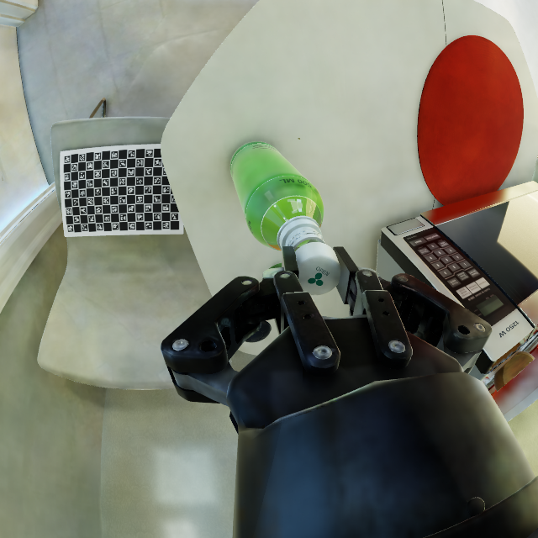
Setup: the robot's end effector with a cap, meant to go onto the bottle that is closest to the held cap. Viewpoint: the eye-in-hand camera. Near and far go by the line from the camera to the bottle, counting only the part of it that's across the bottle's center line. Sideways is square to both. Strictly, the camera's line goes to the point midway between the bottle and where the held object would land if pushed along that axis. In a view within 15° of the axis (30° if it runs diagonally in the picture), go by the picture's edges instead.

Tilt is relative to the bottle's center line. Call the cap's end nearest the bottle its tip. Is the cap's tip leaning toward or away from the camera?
It's leaning away from the camera.
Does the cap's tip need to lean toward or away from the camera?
It needs to lean toward the camera.
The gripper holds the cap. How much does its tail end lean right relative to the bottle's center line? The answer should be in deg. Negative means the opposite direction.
-8
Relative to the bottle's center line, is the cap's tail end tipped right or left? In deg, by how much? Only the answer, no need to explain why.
8° left
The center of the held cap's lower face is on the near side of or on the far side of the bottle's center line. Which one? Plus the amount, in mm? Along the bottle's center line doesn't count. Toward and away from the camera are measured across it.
3.5 mm to the far side
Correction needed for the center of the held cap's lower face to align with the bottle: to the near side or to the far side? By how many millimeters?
3.5 mm to the near side
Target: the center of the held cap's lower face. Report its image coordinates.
[313, 261]
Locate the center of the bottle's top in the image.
[308, 252]
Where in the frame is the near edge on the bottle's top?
[301, 239]
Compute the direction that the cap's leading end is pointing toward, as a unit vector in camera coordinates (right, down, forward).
[0.00, -0.55, 0.83]
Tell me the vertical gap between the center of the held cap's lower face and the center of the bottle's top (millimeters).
6.0
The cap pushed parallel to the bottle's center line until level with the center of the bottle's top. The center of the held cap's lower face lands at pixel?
[310, 256]
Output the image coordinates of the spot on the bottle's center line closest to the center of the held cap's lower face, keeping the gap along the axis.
[311, 258]
